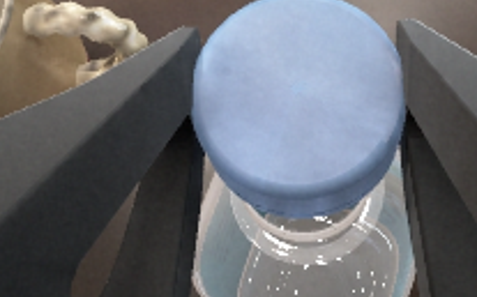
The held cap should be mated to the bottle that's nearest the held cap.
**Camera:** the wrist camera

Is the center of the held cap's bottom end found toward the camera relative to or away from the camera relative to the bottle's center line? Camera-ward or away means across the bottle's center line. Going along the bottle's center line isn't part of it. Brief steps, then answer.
Leading end at (301, 120), bottle at (303, 163)
Gap along the axis ≈ 30.5 mm
Pushed straight on, it lands at (308, 173)
Its miss has a component of 9.9 px toward the camera
Scale that way ≈ 5.12 px/mm
Offset = 9.9 / 5.12 = 1.9 mm
Final answer: toward
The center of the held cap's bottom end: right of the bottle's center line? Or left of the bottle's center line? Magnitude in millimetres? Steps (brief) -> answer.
Leading end at (301, 120), bottle at (303, 163)
Gap along the axis ≈ 30.5 mm
Pushed straight on, it lands at (308, 173)
Its miss has a component of 3.1 px right
Scale that way ≈ 5.25 px/mm
Offset = 3.1 / 5.25 = 0.6 mm
Final answer: 0.6 mm right
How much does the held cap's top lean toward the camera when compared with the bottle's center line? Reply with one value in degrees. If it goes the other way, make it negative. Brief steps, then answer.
Leading end at (301, 120)
10 mm back along its center line: (299, 100)
If it were straight, that would be at (299, 97)
The difference has a component of 3.1 px toward the camera
At about 6.5 px/mm, that's 3.1 / 6.5 = 0.5 mm
Its top leans asin(0.5 / 10) = 3° that way, so its leading end points away from the camera
Final answer: +3
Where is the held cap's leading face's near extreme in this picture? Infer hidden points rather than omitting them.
(314, 219)
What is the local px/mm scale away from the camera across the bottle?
5.1
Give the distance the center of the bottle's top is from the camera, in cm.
15.5 cm
